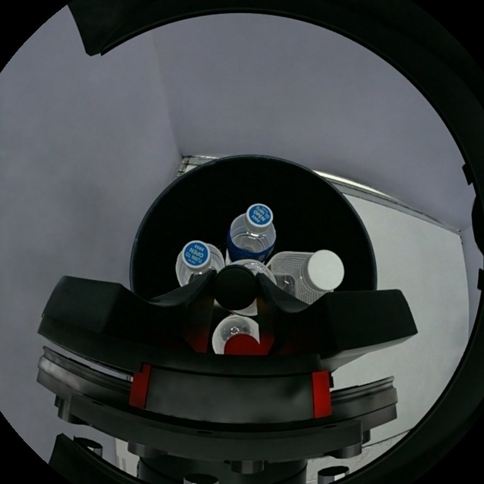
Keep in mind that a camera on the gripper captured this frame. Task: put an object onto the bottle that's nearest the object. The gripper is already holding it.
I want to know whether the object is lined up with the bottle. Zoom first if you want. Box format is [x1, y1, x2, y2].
[170, 220, 300, 350]
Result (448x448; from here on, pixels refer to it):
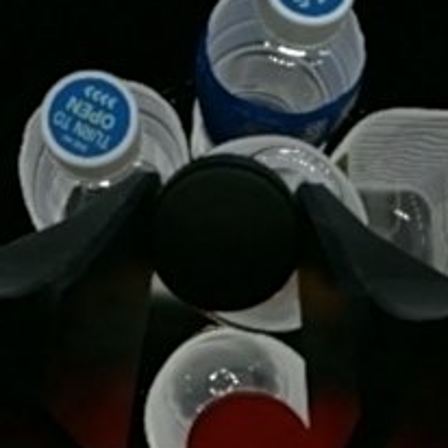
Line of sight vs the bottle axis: 13 deg
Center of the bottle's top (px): (288,196)

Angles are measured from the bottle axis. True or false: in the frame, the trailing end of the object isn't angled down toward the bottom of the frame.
False

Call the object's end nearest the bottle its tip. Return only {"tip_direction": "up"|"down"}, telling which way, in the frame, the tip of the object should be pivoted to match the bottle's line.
{"tip_direction": "down"}
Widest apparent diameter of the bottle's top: 105 px
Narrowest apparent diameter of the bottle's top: 102 px

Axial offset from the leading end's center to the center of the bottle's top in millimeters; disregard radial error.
Hard to tell when looking along the axis: about 10 to 27 mm. A side view would help.
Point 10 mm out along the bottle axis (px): (294,188)
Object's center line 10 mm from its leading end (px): (223,239)

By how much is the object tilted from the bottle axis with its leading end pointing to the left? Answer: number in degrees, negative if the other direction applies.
-3
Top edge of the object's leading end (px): (225,152)
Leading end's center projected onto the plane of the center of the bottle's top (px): (223,238)

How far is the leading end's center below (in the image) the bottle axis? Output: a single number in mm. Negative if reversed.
10

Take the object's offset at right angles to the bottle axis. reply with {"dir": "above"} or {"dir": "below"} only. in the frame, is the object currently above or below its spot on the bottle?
{"dir": "below"}
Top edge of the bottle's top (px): (288,145)
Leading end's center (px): (225,226)
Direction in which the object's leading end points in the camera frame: [0.00, -0.04, 1.00]
